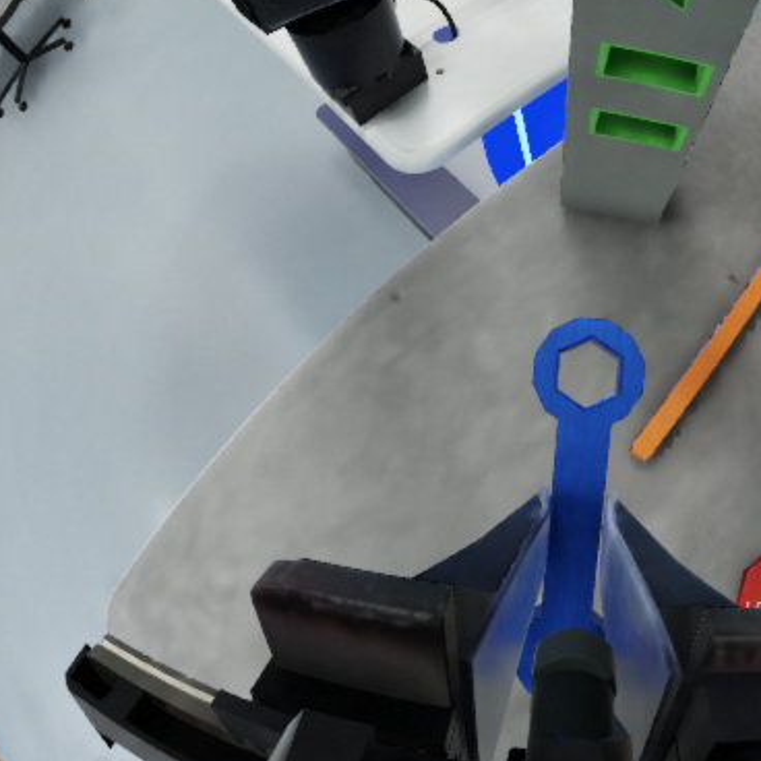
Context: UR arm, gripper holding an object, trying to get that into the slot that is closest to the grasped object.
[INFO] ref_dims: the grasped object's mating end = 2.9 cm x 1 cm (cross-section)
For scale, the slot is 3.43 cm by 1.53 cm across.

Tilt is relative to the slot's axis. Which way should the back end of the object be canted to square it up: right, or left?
It should be canted left.
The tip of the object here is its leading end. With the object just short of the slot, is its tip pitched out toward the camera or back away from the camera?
Out toward the camera
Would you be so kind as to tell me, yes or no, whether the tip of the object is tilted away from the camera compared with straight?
No
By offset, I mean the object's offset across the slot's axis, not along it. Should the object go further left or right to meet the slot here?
right
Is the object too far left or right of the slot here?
left
